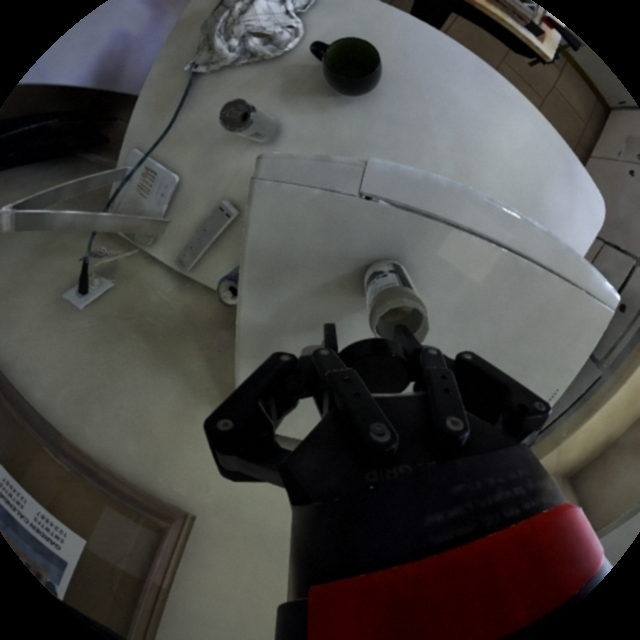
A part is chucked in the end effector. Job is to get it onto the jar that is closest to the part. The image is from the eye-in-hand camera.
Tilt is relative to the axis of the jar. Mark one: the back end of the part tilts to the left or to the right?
right
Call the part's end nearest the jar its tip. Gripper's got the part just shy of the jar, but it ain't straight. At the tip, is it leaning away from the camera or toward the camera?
Toward
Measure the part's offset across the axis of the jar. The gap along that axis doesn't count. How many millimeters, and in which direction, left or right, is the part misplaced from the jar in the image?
23 mm, left
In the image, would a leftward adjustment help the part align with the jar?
No
